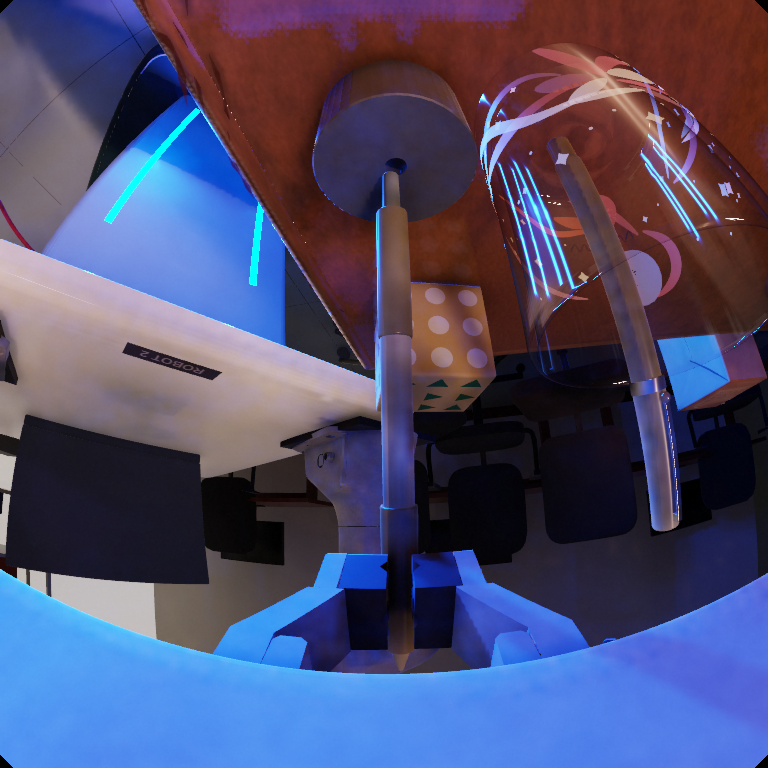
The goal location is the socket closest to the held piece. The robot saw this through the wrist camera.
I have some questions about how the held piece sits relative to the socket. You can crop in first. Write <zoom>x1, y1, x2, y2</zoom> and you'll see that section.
<zoom>340, 130, 480, 270</zoom>
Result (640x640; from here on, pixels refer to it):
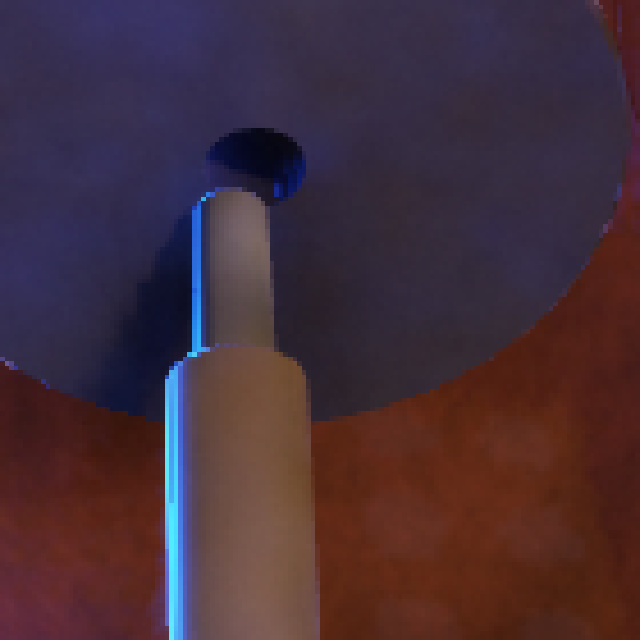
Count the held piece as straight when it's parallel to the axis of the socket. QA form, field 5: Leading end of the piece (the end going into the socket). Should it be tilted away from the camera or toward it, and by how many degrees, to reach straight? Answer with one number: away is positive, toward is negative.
15°
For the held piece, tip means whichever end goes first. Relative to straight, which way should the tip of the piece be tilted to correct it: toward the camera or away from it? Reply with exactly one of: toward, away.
away
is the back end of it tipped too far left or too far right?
left
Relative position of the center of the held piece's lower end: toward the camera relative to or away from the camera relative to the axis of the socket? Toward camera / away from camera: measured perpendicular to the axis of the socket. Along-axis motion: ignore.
away
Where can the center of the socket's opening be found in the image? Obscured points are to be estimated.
(255, 168)
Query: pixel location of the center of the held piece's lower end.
(230, 207)
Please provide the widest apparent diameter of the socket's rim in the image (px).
103 px
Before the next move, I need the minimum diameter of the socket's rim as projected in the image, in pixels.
80 px
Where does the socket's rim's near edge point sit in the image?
(252, 127)
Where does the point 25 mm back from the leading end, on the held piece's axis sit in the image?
(241, 527)
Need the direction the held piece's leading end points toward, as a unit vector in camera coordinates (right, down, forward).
[-0.02, -0.99, 0.12]
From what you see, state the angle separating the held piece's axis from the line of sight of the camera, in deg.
51°
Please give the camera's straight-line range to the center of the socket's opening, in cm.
11.6 cm
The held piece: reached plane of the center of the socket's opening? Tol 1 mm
yes
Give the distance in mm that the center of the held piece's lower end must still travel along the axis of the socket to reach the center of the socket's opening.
0.9 mm
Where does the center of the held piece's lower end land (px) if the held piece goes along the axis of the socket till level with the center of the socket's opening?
(229, 200)
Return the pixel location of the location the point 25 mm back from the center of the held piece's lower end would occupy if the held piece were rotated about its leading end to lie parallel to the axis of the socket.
(247, 460)
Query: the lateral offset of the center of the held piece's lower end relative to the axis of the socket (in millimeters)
3.1 mm
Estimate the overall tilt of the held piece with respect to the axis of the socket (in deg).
15°
